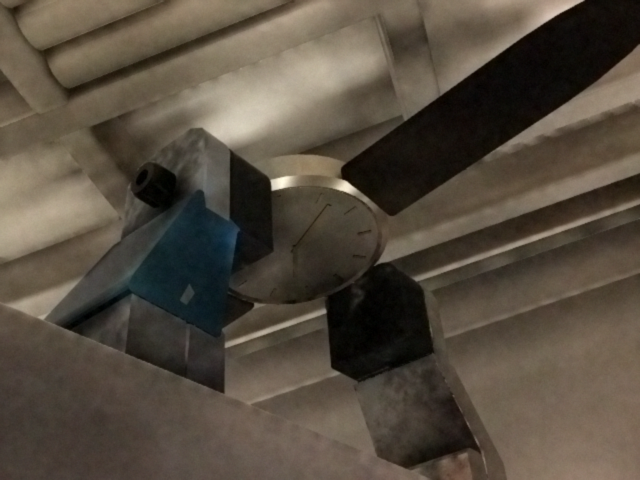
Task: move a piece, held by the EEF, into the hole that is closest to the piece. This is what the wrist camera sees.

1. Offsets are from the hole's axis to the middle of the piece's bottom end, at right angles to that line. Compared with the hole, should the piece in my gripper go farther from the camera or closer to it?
It should go farther from the camera.
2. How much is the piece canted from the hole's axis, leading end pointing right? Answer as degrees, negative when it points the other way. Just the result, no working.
+2
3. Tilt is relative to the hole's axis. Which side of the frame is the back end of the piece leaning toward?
Left
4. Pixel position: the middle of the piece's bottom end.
(289, 218)
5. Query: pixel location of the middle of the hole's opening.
(268, 142)
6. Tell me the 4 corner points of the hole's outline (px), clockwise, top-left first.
(90, 127), (382, 14), (421, 155), (178, 244)
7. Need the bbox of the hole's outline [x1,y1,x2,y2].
[90, 14, 421, 244]
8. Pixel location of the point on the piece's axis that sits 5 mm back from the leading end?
(292, 238)
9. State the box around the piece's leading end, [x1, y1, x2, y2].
[197, 149, 377, 275]
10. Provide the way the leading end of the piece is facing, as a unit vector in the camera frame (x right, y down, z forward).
[-0.17, -0.74, 0.65]
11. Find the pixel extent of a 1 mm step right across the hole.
4.2
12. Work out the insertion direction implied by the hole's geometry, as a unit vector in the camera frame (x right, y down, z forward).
[-0.19, -0.73, 0.65]
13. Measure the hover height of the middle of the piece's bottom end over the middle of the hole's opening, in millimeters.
41.1
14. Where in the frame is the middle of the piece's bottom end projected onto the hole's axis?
(297, 273)
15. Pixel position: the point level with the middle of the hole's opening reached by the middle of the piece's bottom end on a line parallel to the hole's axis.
(259, 86)
